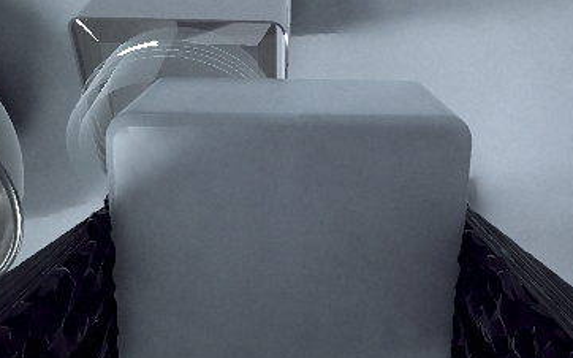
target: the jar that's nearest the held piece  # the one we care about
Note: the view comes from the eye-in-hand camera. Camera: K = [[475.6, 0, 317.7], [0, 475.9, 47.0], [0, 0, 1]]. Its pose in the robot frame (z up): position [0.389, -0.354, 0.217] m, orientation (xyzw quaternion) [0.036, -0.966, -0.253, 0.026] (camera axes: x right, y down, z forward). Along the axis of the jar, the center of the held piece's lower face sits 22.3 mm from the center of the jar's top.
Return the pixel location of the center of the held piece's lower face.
[290, 210]

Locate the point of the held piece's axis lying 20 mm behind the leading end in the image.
[289, 268]

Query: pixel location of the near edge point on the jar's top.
[179, 72]

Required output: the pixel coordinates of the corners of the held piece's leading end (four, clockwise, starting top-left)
[147, 75], [434, 80], [415, 327], [156, 330]

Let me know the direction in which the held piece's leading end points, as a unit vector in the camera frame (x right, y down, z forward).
[-0.05, -0.18, 0.98]

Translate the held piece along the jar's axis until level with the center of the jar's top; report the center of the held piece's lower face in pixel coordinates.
[292, 142]

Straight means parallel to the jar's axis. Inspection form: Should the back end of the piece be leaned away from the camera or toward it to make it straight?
The back end should be leaned 19° away from the camera.

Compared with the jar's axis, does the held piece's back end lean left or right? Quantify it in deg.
Left, 3 deg

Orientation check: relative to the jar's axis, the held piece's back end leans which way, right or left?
Left

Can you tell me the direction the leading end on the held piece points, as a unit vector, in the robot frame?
[-0.01, 0.33, -0.95]

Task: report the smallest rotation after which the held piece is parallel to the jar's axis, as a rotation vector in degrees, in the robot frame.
[-19, 0, 0]

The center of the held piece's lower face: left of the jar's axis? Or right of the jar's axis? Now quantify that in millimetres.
Right, 30.4 mm

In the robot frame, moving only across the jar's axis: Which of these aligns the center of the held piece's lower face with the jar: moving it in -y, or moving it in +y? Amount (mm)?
+y, 6.1 mm

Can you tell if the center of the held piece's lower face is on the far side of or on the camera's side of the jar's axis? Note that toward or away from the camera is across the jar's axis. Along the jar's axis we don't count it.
Camera's side

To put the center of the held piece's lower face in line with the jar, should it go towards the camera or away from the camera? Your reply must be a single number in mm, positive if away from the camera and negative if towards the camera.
10.6

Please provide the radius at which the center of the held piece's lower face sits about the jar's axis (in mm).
32.2 mm
